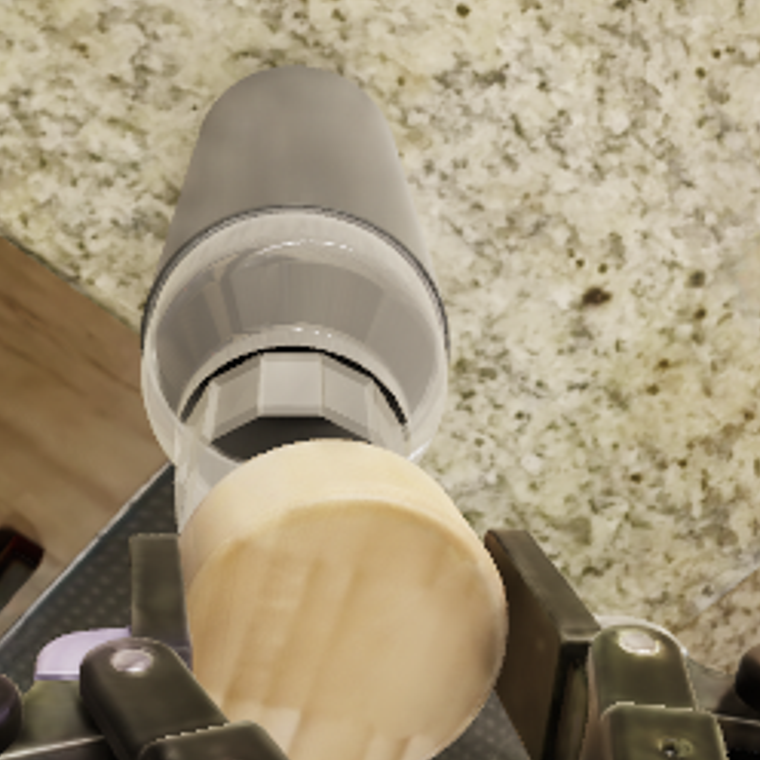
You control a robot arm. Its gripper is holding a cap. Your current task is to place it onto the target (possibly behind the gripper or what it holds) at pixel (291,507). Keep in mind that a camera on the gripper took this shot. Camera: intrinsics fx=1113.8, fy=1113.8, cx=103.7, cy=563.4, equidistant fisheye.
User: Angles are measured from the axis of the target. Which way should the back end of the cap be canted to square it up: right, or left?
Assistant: It should be canted left.
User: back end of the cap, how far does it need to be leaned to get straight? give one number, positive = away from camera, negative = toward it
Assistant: +12°
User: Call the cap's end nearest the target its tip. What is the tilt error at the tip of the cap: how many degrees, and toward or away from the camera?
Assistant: 12° away from the camera
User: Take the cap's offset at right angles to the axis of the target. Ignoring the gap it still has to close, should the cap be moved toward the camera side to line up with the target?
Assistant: No
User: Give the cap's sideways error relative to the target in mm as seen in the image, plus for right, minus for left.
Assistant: +5.3 mm
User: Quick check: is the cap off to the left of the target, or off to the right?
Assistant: It's off to the right.
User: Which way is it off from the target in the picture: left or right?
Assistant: Right
